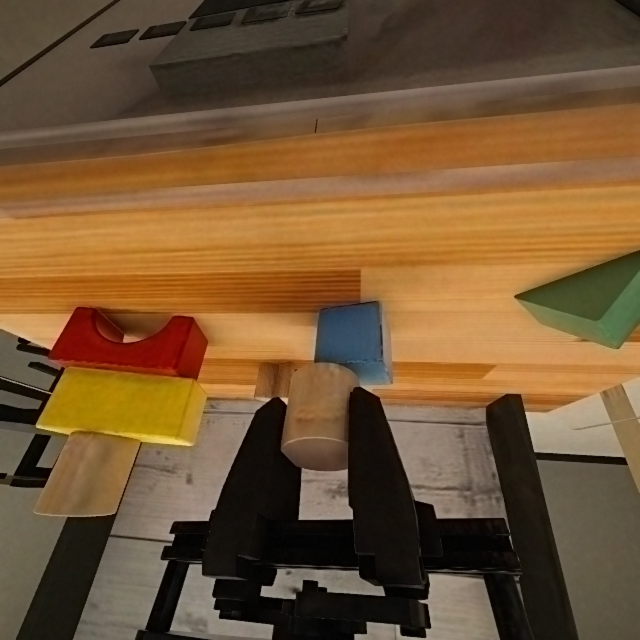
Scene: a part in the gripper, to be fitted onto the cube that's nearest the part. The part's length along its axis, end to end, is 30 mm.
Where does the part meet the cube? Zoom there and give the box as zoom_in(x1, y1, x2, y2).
zoom_in(190, 220, 440, 470)
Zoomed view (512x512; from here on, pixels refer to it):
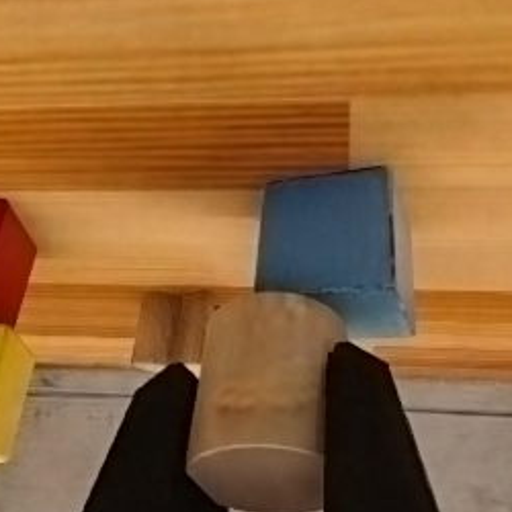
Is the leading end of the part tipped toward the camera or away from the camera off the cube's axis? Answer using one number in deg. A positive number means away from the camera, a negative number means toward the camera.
17
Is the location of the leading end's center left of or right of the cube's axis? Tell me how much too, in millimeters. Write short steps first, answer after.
Leading end at (277, 333), cube at (339, 319)
Gap along the axis ≈ 4.9 mm
Pushed straight on, it lands at (278, 311)
Its miss has a component of 60.8 px left
Scale that way ≈ 4.69 px/mm
Offset = 60.8 / 4.69 = 13.0 mm
Answer: left, 13.0 mm
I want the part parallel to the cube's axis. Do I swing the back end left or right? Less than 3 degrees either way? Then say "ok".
ok
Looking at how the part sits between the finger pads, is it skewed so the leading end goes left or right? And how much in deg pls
0 degrees
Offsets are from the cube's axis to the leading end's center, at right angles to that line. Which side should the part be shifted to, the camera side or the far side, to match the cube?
The far side, 3.3 mm.
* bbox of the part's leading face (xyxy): [207, 289, 347, 371]
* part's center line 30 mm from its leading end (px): (268, 482)
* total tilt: 17 degrees
